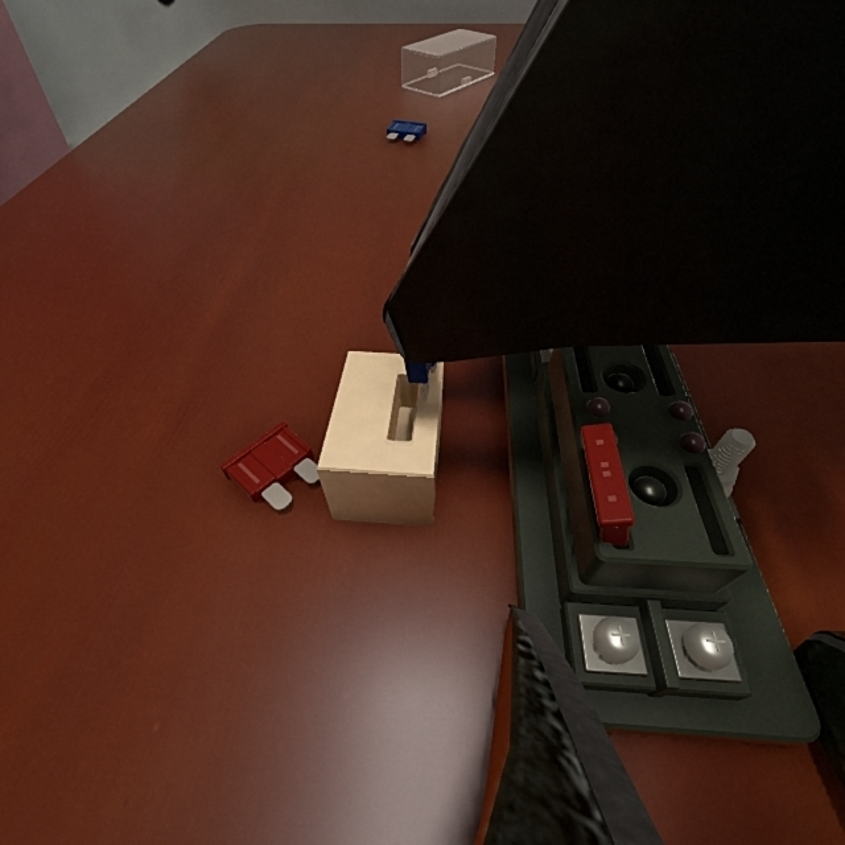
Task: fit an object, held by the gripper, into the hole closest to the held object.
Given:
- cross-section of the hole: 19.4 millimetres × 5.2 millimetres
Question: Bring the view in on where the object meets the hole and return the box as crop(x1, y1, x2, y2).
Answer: crop(330, 300, 490, 460)
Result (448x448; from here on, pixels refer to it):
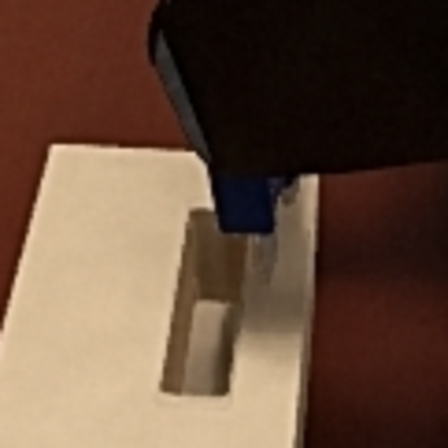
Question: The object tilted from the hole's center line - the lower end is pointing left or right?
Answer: right
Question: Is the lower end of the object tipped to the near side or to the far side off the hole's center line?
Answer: near side
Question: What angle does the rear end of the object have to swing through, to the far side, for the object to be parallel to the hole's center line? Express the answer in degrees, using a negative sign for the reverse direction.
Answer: -7
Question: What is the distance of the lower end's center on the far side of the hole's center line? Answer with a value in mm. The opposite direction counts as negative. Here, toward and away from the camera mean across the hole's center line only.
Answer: 5
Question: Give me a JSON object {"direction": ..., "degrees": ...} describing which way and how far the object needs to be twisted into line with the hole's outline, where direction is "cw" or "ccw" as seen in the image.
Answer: {"direction": "ccw", "degrees": 7}
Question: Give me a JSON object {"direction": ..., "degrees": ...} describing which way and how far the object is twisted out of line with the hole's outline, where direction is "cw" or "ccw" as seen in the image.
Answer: {"direction": "cw", "degrees": 7}
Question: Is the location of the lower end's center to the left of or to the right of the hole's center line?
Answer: right
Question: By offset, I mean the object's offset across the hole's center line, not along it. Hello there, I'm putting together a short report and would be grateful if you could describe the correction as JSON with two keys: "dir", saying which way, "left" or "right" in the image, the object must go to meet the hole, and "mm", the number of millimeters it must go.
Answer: {"dir": "left", "mm": 6}
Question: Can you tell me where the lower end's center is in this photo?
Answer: (281, 233)
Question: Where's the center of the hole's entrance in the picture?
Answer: (207, 297)
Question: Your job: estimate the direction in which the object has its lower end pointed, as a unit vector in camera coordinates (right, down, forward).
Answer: [0.12, 0.71, 0.69]
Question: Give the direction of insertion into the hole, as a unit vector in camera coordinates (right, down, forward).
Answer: [0.01, 0.63, 0.78]
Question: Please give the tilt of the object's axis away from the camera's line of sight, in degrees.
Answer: 51
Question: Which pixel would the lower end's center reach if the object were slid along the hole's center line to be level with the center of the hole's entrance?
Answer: (281, 252)
